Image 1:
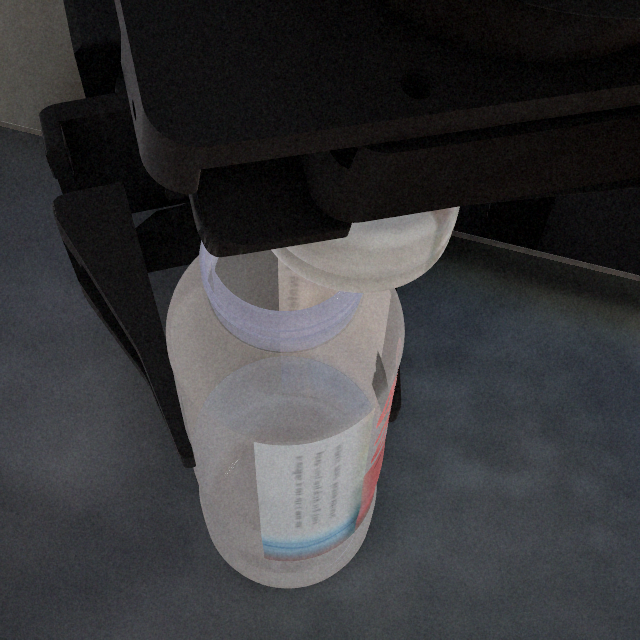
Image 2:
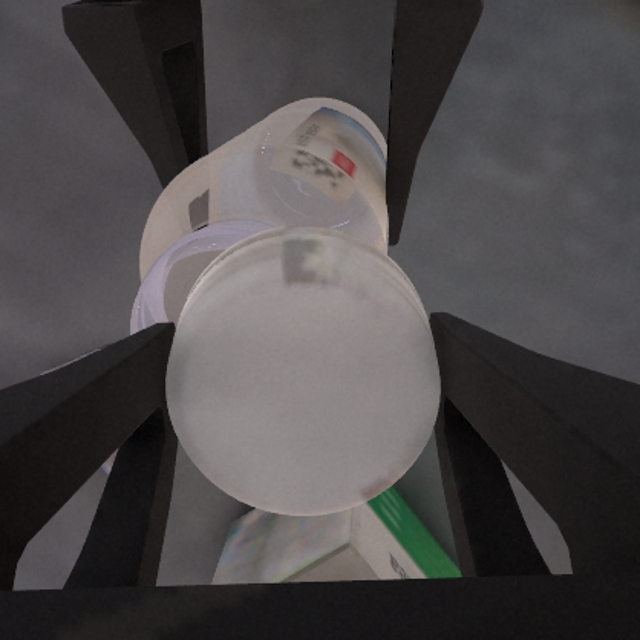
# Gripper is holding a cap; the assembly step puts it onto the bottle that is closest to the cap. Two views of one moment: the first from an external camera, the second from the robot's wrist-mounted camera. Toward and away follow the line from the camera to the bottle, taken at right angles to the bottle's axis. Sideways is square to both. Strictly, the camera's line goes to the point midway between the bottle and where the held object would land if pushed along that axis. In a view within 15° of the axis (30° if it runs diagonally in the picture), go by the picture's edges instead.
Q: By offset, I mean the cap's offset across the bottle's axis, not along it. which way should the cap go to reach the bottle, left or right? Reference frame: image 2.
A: left
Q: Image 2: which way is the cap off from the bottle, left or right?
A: right
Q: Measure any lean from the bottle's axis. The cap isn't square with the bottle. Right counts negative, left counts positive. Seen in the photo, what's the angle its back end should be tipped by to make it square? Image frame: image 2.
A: 5°
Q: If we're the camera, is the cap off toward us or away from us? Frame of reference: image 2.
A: toward us
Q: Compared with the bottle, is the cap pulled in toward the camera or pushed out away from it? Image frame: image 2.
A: Pulled in
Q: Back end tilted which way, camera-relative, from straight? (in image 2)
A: Toward the camera.
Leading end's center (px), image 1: (353, 208)
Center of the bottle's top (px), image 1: (284, 242)
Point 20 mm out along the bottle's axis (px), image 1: (284, 191)
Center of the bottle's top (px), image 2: (224, 337)
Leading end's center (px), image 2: (304, 344)
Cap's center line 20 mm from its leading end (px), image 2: (302, 397)
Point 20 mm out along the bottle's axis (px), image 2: (196, 387)
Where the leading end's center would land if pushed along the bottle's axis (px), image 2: (307, 331)
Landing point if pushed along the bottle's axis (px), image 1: (352, 222)
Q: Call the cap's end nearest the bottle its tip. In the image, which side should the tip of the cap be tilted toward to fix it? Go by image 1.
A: Right
